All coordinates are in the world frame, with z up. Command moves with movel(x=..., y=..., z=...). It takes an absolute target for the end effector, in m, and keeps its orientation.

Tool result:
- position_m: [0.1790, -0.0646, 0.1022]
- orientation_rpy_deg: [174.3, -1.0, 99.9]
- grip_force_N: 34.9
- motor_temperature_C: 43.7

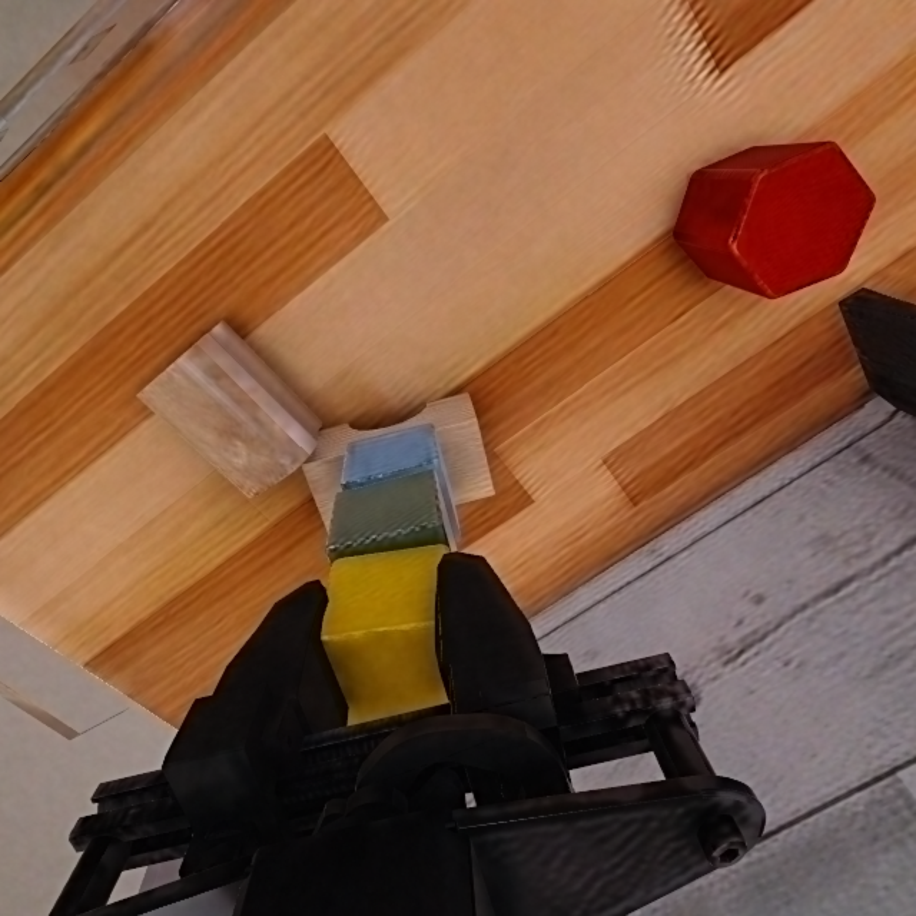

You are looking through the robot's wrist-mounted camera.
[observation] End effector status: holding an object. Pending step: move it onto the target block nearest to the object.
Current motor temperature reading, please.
43.7 C
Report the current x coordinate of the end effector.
0.1790
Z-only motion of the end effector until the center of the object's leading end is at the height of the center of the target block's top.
movel(x=0.1790, y=-0.0646, z=0.1010)
